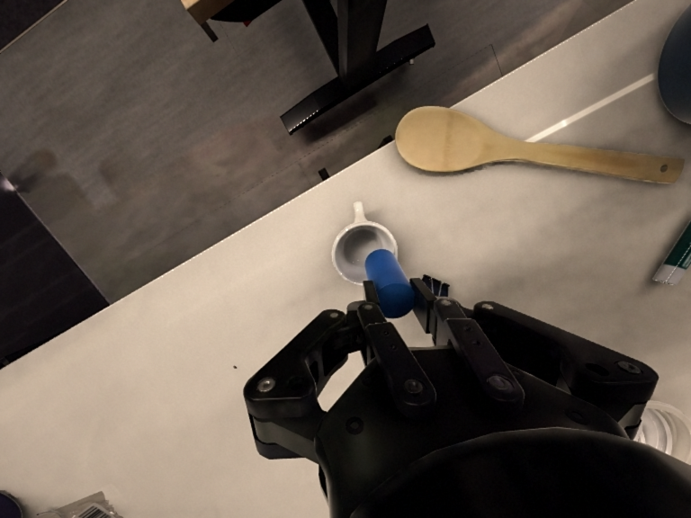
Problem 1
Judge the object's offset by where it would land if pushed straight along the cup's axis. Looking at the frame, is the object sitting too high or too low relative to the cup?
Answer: Too low
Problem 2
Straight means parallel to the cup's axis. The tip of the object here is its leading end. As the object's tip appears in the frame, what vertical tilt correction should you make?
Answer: Tip tilted down
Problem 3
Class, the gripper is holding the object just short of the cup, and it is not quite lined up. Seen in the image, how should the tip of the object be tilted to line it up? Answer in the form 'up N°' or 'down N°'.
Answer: down 11°
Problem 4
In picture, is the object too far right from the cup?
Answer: Yes
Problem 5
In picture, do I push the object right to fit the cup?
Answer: No
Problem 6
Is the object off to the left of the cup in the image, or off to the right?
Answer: It's off to the right.
